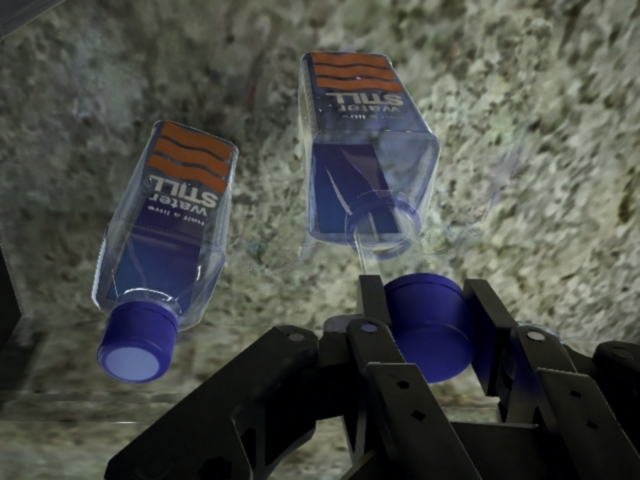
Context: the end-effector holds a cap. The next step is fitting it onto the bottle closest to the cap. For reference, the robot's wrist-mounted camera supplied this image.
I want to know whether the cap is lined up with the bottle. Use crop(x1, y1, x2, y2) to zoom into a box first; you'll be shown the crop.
crop(270, 170, 510, 410)
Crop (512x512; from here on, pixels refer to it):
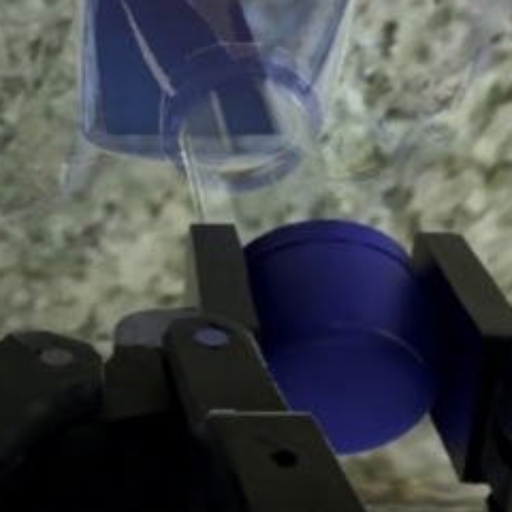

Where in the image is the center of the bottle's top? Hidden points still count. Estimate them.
x=262, y=196

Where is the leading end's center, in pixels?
x=317, y=290

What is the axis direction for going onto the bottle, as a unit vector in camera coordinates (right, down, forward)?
[-0.08, -0.60, 0.80]

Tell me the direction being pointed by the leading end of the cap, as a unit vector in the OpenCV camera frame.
[0.05, -0.63, 0.77]

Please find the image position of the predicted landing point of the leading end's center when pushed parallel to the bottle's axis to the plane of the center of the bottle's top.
x=284, y=192

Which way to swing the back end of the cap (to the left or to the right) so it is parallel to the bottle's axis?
Right

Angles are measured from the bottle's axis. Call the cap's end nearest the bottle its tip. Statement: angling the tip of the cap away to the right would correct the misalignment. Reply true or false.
false

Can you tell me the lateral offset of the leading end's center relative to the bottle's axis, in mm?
4.1 mm
